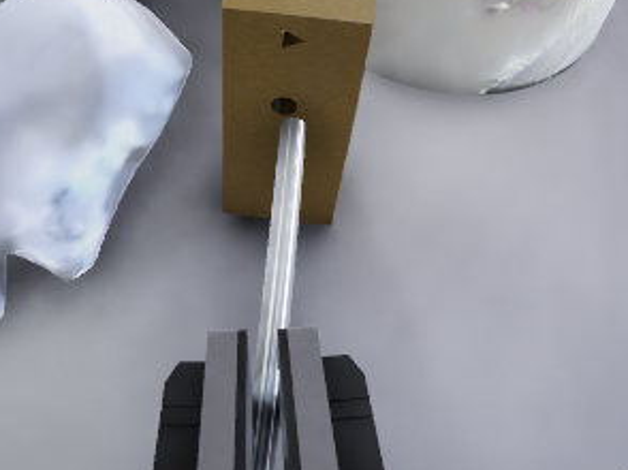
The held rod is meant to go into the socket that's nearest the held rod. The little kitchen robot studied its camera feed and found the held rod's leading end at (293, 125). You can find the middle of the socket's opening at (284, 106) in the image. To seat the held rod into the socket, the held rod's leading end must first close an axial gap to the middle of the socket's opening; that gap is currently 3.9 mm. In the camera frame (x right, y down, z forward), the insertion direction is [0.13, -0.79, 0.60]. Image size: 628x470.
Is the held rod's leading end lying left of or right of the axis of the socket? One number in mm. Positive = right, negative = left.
+2.7
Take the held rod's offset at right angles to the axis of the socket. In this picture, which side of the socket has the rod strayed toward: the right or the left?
It has strayed toward the right.
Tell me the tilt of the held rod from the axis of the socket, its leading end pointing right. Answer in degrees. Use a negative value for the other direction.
-1
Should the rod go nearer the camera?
Yes
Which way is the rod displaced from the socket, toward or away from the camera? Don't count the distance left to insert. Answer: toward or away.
away
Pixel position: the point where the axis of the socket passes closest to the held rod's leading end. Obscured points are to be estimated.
(282, 119)
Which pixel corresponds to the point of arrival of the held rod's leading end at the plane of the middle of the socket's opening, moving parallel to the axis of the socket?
(294, 112)
